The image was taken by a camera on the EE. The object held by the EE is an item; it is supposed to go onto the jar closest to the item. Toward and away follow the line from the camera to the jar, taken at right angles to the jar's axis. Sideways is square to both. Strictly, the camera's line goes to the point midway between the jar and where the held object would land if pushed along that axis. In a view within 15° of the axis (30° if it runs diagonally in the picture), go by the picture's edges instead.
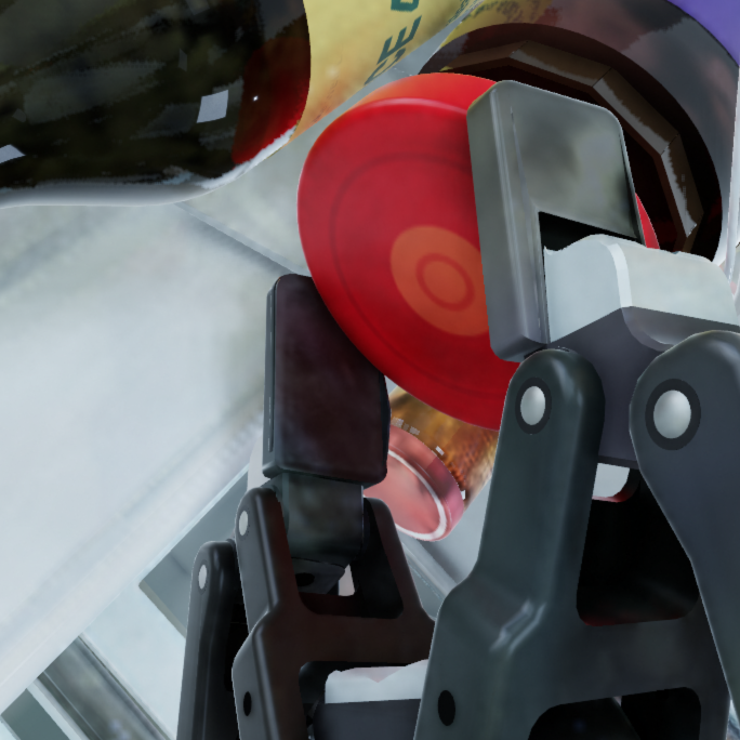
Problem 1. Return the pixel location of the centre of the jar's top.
(525, 205)
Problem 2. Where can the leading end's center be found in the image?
(477, 248)
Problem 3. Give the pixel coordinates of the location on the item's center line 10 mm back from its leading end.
(447, 279)
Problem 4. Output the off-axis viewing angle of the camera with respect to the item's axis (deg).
45
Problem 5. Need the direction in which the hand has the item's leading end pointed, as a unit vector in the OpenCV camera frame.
[0.59, -0.48, 0.65]
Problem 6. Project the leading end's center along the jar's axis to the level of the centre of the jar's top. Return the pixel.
(522, 203)
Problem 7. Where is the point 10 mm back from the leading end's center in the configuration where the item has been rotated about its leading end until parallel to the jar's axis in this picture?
(445, 280)
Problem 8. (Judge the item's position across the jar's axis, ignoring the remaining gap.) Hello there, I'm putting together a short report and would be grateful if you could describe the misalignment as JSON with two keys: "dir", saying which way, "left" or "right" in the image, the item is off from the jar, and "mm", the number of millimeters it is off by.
{"dir": "left", "mm": 0.7}
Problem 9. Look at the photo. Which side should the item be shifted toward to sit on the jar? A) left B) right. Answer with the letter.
B
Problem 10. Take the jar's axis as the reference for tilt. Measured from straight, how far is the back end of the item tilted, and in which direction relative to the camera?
4°, toward the camera
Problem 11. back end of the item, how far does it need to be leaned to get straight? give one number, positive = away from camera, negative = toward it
+4°
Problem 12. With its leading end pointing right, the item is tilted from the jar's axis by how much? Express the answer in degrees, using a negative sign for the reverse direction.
0
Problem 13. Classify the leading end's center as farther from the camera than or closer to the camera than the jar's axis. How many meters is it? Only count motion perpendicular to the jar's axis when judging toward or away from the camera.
0.0001 m closer
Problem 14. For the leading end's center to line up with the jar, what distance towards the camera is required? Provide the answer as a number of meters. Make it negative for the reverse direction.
-0.0001
